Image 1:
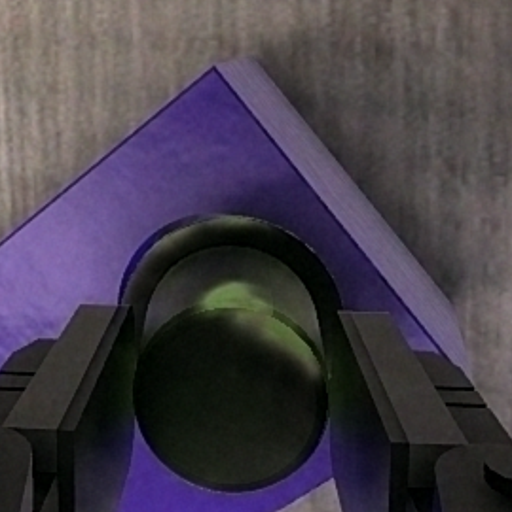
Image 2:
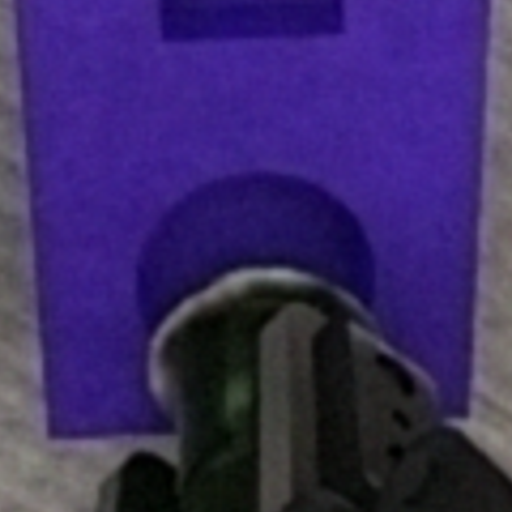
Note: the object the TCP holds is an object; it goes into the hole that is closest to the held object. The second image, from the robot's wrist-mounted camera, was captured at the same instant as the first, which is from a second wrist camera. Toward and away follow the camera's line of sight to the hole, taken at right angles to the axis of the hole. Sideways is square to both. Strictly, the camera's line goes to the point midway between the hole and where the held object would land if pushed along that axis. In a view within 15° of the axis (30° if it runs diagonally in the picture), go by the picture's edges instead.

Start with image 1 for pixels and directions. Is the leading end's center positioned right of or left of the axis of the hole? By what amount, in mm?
2.1 mm right
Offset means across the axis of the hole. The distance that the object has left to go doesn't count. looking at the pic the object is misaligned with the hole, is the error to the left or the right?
to the right
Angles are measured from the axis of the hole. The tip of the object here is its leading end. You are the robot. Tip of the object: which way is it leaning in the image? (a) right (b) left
b
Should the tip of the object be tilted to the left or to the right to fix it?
The tip should be tilted to the right.
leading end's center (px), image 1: (231, 325)
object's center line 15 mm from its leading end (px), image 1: (231, 360)
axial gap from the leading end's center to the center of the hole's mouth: 13.1 mm
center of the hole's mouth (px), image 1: (219, 317)
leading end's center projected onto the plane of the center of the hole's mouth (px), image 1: (245, 296)
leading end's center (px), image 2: (266, 362)
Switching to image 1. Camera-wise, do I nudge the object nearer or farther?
farther
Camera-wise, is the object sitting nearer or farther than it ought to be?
nearer
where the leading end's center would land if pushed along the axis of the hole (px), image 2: (258, 318)
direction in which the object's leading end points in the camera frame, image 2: [0.01, -0.52, 0.85]
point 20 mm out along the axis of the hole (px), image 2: (267, 349)
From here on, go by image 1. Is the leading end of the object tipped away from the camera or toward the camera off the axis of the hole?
away
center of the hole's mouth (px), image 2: (255, 283)
